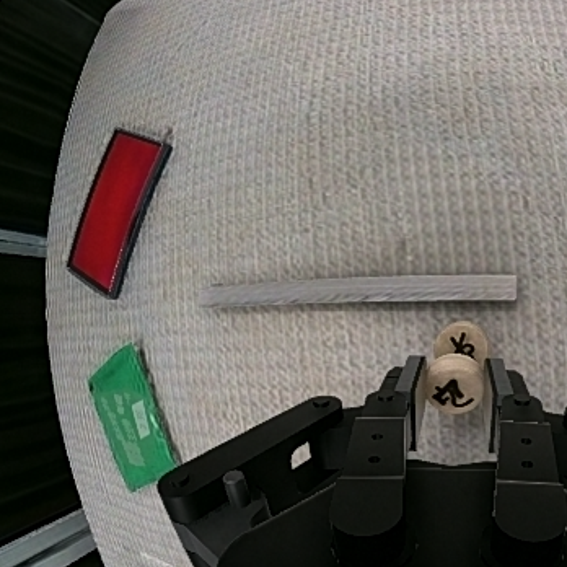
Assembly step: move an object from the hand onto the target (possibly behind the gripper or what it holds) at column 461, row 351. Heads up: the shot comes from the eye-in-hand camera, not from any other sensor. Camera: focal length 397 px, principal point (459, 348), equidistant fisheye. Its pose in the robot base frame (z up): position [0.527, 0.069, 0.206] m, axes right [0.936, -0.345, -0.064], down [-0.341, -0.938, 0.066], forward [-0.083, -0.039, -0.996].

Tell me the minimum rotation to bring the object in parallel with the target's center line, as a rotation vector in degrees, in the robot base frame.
[-27, 7, 0]
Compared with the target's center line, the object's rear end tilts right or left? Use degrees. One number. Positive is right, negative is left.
3
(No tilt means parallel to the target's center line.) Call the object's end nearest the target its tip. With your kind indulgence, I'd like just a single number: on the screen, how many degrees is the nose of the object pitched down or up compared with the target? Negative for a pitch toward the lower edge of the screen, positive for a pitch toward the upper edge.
+28°
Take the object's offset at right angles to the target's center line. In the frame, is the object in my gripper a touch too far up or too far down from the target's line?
down
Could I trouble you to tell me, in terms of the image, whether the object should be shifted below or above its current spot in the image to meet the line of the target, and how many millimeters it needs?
Above, 9.8 mm
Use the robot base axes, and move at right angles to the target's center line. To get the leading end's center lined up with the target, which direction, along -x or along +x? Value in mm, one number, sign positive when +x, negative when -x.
5.2
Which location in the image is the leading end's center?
(454, 376)
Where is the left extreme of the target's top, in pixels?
(434, 351)
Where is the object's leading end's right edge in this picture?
(483, 375)
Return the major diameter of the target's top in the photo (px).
54
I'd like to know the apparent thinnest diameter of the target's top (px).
53
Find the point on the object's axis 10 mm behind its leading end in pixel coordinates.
(454, 391)
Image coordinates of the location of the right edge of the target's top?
(488, 351)
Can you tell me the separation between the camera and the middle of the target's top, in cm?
17.2 cm
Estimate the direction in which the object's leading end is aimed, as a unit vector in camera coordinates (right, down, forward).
[0.00, -0.53, 0.85]
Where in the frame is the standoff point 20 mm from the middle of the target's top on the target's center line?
(457, 354)
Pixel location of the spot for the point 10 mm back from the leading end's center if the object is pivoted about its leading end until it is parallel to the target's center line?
(452, 379)
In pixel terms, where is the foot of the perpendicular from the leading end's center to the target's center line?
(459, 352)
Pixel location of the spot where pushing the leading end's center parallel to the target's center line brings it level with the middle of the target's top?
(456, 373)
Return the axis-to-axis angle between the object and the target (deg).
28
